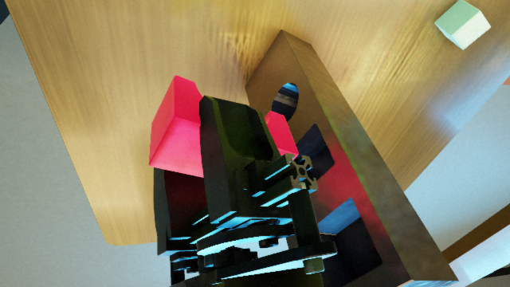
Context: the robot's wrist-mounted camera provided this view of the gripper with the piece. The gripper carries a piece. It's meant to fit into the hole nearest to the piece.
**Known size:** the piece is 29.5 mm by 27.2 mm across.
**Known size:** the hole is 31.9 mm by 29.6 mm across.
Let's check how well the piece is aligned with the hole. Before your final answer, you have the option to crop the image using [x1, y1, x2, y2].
[120, 7, 400, 287]
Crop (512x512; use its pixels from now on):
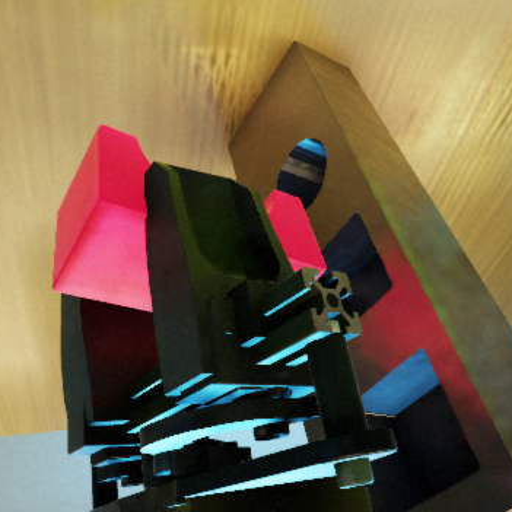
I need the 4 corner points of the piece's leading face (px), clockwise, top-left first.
(301, 197), (329, 269), (264, 336), (246, 264)
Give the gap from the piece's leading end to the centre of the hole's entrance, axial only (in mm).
21.0
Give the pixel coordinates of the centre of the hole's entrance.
(340, 280)
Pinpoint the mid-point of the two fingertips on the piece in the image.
(161, 214)
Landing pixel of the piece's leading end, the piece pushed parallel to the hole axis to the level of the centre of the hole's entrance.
(340, 282)
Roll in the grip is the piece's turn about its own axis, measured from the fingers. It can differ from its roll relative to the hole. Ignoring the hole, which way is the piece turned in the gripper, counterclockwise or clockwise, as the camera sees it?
It's turned counterclockwise in the gripper.
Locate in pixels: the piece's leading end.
(283, 266)
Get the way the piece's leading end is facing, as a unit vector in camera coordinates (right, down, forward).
[0.83, 0.25, 0.50]
